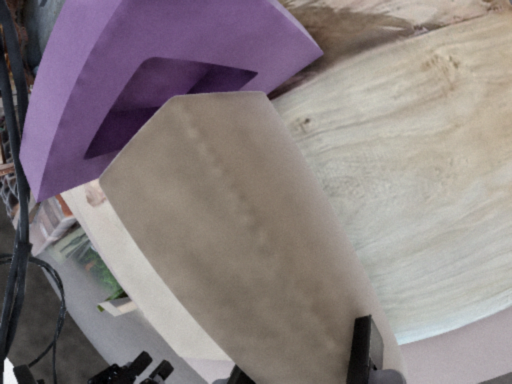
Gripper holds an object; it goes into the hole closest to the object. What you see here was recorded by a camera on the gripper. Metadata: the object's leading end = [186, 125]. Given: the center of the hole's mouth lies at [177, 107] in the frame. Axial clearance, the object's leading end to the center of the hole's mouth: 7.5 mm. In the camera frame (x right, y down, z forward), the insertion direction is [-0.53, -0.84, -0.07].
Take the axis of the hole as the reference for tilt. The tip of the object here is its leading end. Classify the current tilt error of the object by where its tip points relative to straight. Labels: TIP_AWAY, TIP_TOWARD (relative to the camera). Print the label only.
TIP_TOWARD
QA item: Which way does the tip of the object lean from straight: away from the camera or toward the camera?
The tip leans 4° toward the camera.
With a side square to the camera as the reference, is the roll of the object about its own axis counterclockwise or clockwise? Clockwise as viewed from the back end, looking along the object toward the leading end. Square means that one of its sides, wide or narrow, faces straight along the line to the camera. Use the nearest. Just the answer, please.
counterclockwise
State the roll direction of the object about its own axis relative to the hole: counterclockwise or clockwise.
clockwise
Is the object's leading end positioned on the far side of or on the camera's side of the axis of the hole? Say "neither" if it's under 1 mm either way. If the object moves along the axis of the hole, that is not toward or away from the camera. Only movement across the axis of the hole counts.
far side
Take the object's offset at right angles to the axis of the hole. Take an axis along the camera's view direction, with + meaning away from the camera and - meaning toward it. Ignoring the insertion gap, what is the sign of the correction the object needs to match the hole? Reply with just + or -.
-
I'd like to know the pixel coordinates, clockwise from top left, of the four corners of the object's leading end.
[171, 92], [262, 88], [193, 140], [94, 180]
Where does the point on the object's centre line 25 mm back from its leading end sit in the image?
[219, 178]
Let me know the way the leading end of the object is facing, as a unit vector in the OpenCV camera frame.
[-0.53, -0.84, -0.14]
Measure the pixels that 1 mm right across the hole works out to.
2.5
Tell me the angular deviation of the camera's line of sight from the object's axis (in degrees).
77
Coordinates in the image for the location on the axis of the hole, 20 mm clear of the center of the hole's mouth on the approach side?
[202, 149]
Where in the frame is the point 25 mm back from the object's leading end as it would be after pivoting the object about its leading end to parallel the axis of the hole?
[219, 178]
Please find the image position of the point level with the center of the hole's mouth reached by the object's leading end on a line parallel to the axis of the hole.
[177, 110]
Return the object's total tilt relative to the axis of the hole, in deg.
4
